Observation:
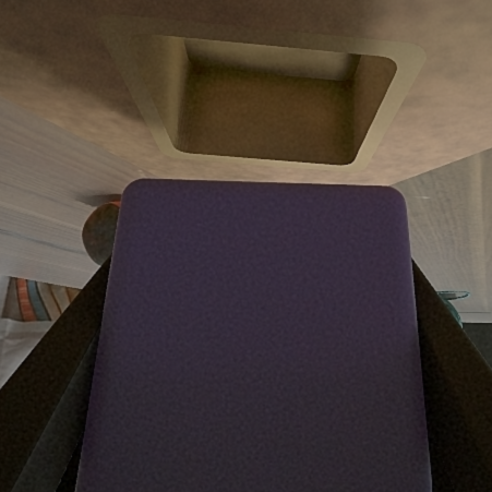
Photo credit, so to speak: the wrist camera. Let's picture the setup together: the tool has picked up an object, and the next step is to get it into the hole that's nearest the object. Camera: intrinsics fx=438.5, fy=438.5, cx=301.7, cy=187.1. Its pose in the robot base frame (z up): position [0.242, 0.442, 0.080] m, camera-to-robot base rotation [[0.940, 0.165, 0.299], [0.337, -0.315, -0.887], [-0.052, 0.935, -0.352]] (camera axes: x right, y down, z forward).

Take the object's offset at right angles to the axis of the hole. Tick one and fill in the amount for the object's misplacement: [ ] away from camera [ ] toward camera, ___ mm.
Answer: Away from camera, 1.0 mm
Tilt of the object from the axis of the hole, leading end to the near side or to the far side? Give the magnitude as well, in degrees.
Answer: 1° to the far side
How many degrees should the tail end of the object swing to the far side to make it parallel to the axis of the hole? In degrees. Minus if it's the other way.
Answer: 1
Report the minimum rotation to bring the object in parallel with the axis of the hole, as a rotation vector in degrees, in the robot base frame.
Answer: [1, -3, 0]
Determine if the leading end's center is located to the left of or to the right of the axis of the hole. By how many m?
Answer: 0.0021 m right
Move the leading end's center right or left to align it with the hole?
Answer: left
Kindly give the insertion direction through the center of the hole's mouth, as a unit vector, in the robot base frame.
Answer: [0.00, 0.00, -1.00]
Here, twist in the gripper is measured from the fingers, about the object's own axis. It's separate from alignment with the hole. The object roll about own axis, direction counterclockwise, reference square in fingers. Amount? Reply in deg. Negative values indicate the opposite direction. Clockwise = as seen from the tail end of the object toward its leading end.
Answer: 0
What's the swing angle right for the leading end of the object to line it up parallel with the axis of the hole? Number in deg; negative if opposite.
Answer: 3
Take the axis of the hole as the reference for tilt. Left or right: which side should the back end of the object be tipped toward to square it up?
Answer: Left
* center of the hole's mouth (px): [264, 115]
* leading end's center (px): [266, 217]
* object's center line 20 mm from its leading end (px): [263, 330]
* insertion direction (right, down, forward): [0.05, -0.93, 0.35]
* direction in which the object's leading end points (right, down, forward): [0.00, -0.93, 0.36]
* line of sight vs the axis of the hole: 60°
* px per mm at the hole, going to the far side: 2.5
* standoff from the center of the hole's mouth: 0.0211 m
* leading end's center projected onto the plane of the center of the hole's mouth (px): [275, 118]
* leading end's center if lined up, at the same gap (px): [255, 215]
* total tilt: 3°
